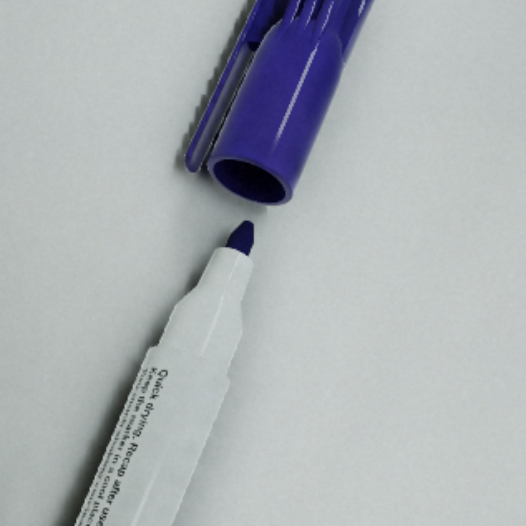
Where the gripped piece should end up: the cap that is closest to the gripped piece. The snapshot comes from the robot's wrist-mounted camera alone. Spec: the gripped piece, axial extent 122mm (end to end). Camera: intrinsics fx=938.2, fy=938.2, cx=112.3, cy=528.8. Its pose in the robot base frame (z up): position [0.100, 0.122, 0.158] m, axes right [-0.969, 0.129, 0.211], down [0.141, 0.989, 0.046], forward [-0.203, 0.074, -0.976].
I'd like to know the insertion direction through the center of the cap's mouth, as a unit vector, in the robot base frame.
[-0.52, -0.85, 0.00]
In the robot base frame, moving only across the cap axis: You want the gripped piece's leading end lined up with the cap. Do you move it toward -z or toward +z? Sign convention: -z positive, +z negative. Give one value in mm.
-3.1
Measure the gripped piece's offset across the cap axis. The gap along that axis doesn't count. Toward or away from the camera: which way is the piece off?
Away from the camera
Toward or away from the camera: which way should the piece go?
Toward the camera
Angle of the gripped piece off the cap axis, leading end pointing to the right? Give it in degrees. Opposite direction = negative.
-1
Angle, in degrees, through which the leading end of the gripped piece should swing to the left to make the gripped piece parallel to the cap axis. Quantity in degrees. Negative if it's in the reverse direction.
-1
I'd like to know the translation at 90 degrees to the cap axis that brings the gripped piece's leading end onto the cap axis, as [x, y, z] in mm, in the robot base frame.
[2.9, -1.8, 3.1]
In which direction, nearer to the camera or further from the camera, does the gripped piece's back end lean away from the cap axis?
Nearer
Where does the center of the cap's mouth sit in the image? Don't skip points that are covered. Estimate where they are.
[249, 181]
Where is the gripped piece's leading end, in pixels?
[249, 221]
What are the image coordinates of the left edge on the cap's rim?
[213, 166]
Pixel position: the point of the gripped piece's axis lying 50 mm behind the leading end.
[141, 482]
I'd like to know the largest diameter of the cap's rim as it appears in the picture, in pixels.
78 px
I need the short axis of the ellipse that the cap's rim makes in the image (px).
34 px
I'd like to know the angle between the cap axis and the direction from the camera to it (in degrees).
66 deg
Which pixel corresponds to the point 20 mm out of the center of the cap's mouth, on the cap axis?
[203, 288]
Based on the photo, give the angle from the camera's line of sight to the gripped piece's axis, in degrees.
63 deg
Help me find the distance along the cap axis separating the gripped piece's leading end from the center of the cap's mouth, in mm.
4.7 mm
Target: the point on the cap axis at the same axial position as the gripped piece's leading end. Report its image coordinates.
[238, 206]
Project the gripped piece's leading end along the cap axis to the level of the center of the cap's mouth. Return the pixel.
[259, 196]
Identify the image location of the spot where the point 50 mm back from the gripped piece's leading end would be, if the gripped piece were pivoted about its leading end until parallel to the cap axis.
[136, 484]
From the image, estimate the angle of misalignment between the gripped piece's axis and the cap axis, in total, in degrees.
5 deg
